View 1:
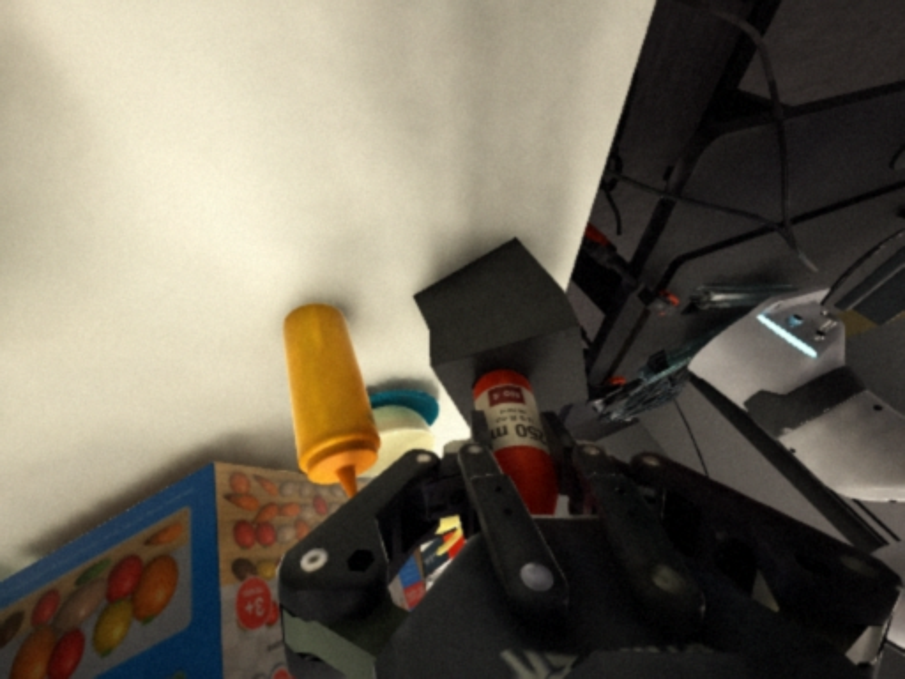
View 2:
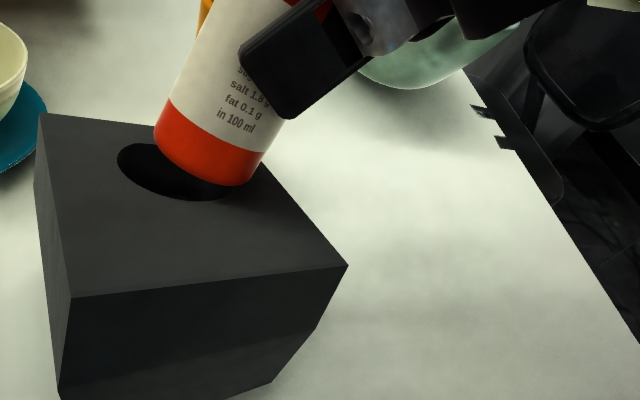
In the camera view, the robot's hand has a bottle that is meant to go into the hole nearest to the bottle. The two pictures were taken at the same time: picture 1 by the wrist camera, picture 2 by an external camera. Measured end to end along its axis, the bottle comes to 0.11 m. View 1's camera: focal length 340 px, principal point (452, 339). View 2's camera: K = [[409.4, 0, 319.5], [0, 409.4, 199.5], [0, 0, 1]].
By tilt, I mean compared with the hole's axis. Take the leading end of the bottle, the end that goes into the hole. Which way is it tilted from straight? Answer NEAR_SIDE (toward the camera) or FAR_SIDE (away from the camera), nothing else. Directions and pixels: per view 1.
FAR_SIDE
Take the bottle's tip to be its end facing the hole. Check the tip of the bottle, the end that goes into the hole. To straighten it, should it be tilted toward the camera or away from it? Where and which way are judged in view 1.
Toward the camera
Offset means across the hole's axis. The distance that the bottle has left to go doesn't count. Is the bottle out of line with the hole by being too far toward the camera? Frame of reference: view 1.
Yes
